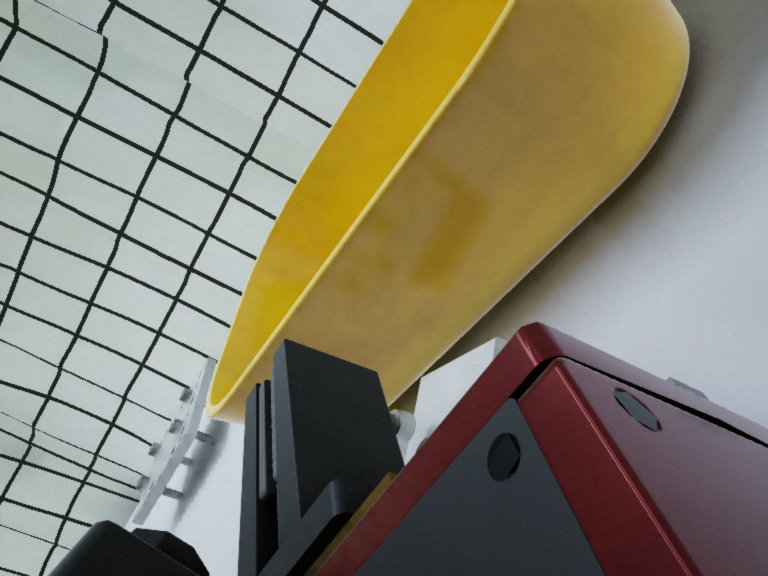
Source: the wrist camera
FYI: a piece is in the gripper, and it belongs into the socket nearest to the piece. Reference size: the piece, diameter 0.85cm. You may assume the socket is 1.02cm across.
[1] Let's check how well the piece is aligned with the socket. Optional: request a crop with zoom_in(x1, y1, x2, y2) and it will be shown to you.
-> zoom_in(370, 380, 480, 490)
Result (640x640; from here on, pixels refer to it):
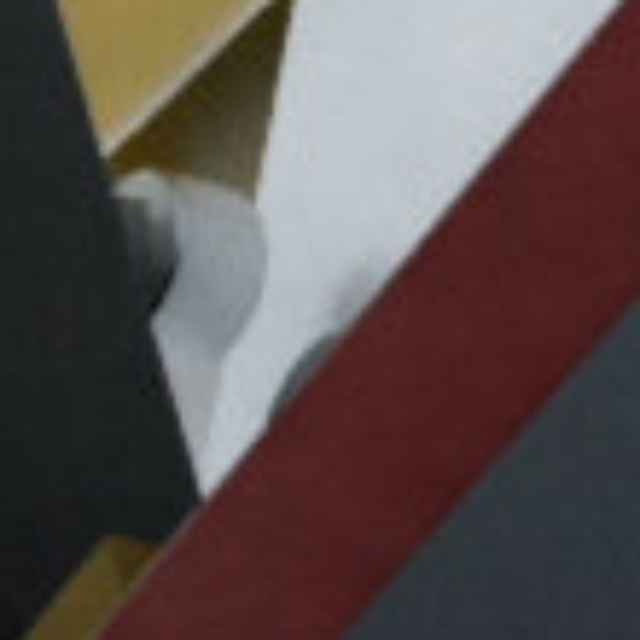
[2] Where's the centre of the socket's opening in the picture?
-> (313, 431)
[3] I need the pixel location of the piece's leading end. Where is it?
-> (220, 279)
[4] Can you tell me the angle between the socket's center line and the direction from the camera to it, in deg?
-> 62 degrees
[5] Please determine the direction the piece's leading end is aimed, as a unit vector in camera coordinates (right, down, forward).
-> [0.83, 0.35, 0.44]
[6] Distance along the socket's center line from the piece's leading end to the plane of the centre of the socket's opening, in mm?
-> 7 mm
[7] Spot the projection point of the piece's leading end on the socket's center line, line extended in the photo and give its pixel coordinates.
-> (198, 381)
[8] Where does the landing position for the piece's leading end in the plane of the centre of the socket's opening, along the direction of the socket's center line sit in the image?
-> (333, 328)
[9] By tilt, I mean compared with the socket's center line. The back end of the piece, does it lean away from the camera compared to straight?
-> No
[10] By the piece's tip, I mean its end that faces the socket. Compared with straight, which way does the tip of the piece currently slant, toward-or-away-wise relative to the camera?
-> Away from the camera
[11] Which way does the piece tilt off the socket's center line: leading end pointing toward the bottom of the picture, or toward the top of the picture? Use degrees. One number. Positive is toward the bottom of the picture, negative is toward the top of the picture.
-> -6
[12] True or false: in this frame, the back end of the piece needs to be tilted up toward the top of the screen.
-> True
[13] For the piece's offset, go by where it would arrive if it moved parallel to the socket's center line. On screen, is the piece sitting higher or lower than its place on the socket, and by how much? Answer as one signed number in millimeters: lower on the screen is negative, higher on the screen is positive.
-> +5 mm
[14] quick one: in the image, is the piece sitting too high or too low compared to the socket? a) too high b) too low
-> a
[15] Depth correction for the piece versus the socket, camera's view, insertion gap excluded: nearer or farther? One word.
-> nearer
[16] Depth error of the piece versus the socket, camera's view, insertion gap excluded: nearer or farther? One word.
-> farther
